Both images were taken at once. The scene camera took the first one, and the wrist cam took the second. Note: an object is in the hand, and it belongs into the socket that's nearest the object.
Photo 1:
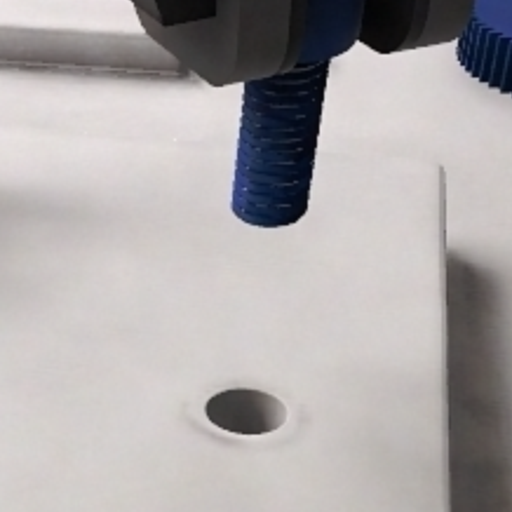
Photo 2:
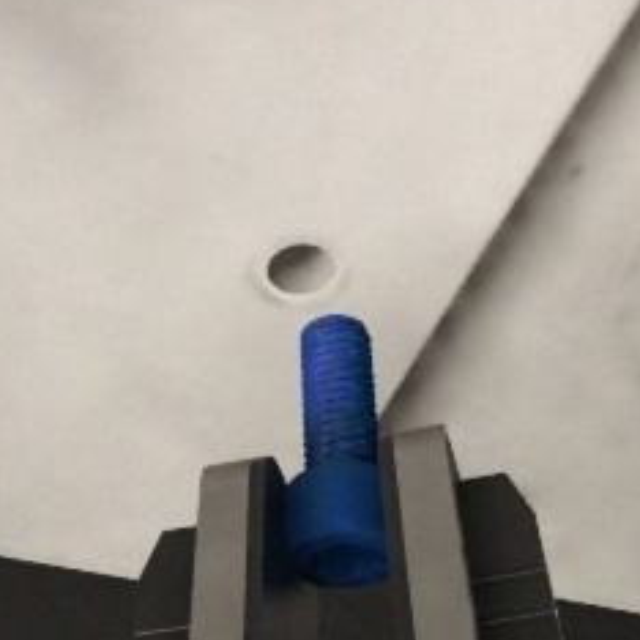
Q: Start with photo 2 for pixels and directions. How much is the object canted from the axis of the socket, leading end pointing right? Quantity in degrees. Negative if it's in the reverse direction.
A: 1

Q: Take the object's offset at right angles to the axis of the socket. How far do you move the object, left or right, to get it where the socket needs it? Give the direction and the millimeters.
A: 3.5 mm left

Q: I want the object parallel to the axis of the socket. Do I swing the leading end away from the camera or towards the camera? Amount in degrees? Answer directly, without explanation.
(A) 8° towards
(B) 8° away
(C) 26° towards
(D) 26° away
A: B

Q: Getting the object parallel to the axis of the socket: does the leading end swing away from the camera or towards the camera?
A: Away

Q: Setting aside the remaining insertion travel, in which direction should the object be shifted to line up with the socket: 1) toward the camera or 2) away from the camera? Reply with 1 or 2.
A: 2
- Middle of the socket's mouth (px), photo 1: (246, 410)
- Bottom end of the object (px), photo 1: (268, 209)
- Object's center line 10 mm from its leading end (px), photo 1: (279, 125)
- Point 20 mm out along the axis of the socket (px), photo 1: (262, 248)
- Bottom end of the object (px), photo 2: (335, 335)
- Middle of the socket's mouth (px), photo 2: (301, 270)
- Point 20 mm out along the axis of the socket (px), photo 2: (308, 383)
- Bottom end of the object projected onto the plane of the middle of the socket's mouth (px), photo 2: (325, 222)
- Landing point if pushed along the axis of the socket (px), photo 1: (253, 368)
